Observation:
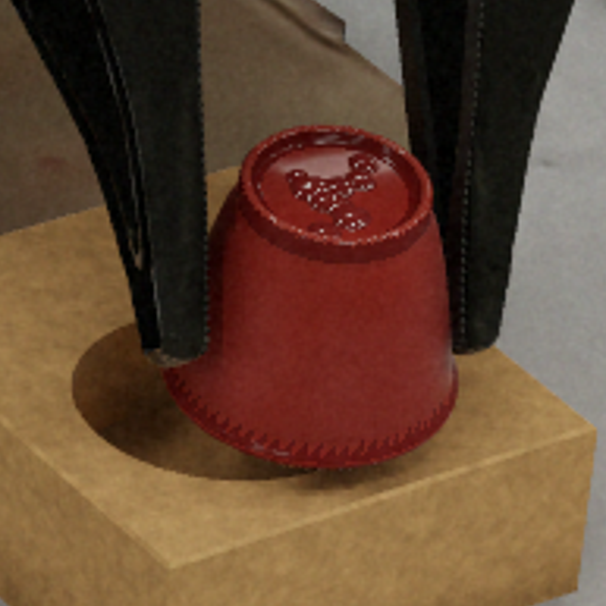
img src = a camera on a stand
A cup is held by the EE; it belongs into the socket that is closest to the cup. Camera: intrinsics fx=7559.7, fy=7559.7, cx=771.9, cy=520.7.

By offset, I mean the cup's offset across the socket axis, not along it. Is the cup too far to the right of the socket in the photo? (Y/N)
Y

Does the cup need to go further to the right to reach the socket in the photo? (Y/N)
N

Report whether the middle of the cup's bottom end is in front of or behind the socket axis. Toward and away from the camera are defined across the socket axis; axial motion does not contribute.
in front

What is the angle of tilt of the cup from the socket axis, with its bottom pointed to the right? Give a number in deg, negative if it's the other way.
-2

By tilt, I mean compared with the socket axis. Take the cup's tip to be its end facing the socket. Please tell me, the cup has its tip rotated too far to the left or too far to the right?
Too far to the left.

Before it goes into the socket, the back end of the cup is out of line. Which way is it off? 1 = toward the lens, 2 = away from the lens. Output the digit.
1

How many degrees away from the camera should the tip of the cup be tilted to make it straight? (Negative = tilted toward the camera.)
-6°
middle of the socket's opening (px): [226, 394]
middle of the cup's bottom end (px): [309, 375]
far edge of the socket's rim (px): [234, 312]
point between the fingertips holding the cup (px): [324, 355]
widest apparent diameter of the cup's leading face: 300 px
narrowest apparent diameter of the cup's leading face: 187 px
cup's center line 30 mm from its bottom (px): [335, 193]
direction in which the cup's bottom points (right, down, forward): [-0.15, 0.76, 0.63]
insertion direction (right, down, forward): [-0.12, 0.83, 0.55]
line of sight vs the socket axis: 57°
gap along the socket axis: 5 mm
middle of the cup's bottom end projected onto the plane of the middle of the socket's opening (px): [305, 410]
